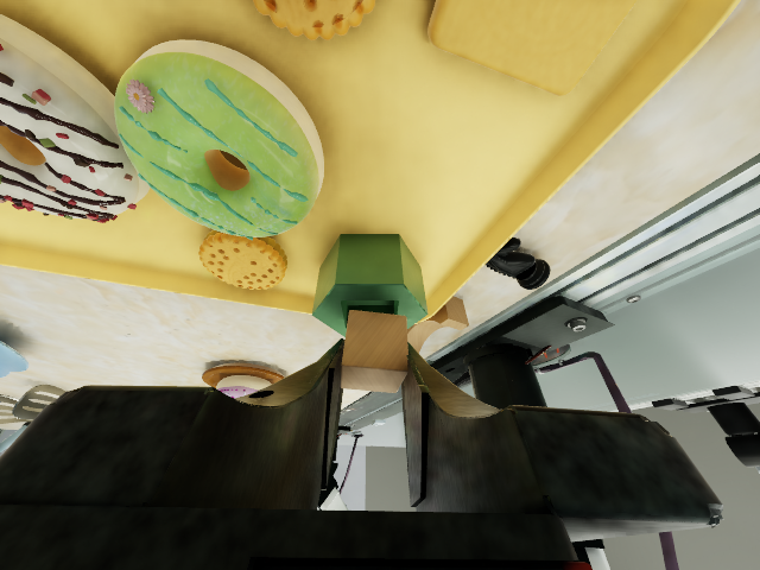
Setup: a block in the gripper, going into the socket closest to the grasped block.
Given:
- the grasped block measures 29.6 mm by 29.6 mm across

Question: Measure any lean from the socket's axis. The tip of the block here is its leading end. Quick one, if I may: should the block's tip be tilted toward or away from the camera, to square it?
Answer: Toward
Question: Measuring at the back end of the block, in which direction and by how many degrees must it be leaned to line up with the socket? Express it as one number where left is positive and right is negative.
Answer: -3°
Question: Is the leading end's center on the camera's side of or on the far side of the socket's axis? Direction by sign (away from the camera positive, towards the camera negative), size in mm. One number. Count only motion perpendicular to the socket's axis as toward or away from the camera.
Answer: -6
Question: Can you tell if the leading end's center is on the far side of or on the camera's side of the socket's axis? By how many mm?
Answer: 6 mm to the camera's side
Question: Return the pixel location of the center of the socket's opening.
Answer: (370, 315)
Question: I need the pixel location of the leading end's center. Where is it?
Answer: (375, 327)
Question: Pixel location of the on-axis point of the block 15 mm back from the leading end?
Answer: (373, 352)
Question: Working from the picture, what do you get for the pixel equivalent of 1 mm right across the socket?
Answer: 1.7
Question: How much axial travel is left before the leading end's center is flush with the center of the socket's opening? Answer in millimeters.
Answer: 11 mm
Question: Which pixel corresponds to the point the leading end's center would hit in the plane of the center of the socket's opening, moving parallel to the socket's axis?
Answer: (374, 310)
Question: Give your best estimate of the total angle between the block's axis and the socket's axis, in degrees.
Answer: 5
